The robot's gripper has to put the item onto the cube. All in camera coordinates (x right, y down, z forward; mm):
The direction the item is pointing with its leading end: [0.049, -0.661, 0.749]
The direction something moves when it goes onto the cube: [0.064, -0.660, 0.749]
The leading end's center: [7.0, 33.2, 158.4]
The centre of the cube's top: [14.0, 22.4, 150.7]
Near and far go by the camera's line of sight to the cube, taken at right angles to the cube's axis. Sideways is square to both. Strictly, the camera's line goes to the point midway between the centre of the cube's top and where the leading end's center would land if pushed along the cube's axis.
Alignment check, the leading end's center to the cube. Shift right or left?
right
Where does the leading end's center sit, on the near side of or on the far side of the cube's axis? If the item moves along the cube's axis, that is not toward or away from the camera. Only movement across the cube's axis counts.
far side
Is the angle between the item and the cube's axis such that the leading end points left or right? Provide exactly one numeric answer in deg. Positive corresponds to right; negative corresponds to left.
-1
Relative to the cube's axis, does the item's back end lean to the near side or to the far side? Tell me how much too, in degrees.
0°
